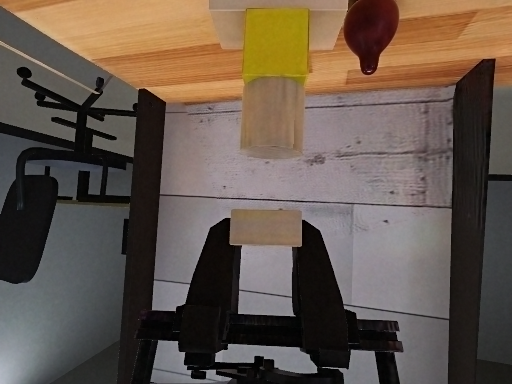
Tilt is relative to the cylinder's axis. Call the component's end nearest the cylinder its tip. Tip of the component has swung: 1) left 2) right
1
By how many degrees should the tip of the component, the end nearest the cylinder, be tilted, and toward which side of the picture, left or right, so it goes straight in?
2° to the right
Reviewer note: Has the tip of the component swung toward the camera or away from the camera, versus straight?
The tip has swung 9° away from the camera.
